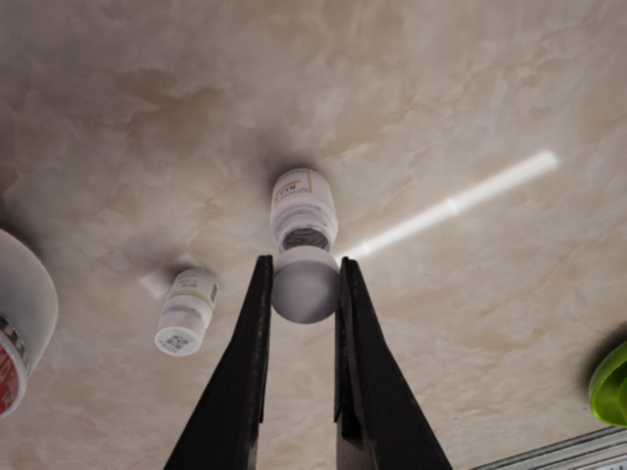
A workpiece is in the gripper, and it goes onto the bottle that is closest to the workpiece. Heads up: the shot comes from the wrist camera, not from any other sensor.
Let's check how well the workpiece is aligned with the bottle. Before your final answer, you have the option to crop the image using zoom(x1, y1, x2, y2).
zoom(240, 220, 360, 340)
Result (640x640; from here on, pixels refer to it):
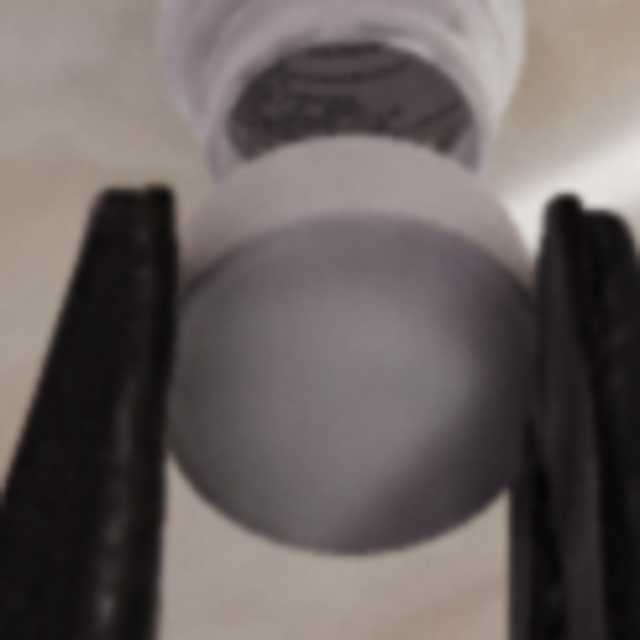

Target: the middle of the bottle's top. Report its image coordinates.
[350, 152]

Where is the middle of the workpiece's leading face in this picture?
[349, 304]

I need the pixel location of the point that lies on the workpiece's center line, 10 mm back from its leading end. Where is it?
[353, 372]

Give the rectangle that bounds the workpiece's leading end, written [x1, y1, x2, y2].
[161, 133, 534, 463]

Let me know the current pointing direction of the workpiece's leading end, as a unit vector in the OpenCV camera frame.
[-0.05, -0.37, 0.93]

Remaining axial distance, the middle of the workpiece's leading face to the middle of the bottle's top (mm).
18 mm

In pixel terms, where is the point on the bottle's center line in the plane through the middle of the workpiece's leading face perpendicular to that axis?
[360, 287]

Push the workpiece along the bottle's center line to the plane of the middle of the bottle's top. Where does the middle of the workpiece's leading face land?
[341, 169]

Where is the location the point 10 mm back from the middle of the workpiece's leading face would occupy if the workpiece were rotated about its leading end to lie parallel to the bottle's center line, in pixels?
[354, 392]

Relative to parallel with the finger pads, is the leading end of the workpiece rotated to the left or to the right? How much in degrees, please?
0°

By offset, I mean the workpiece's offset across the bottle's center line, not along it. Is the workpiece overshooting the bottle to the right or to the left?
left

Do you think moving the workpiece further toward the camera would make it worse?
No

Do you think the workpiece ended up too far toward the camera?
No

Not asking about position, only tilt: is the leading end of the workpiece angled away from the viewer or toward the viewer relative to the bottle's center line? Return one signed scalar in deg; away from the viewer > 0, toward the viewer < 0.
+10

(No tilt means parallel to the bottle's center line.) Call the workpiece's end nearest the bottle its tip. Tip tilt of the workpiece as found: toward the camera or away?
As found, the tip is tilted 10° away from the camera.

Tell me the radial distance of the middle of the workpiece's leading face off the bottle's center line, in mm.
2 mm
